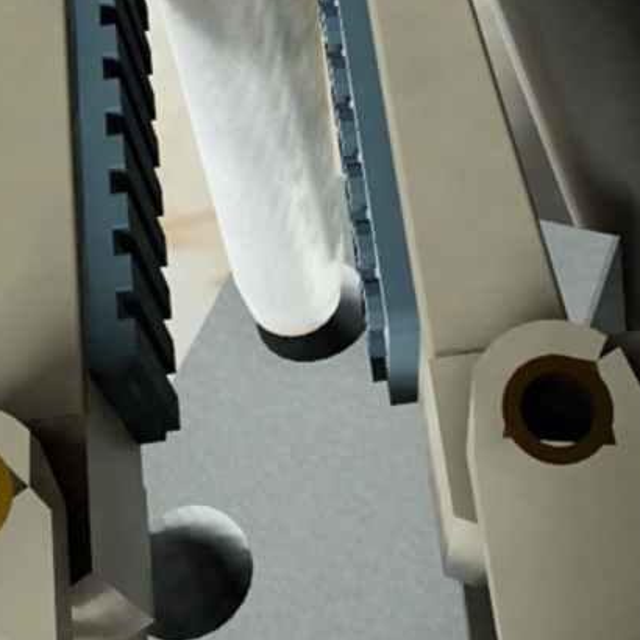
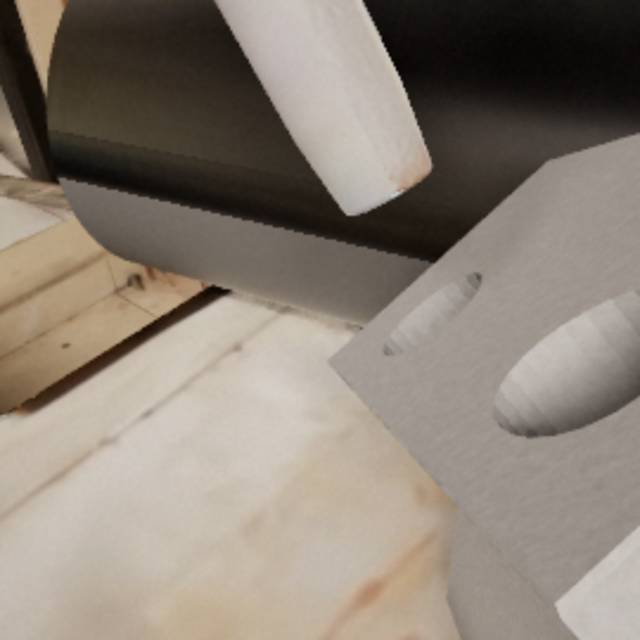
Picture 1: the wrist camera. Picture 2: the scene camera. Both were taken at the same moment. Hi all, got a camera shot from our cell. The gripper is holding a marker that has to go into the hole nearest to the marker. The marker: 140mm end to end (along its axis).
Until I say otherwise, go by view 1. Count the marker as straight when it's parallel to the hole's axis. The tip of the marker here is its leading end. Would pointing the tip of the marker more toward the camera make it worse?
No
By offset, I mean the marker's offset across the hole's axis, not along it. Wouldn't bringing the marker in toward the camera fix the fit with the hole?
No
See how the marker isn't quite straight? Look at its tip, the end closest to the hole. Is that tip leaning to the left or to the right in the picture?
Left
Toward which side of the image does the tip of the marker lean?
Left
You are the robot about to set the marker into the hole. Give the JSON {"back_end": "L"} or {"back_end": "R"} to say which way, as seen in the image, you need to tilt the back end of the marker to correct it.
{"back_end": "L"}
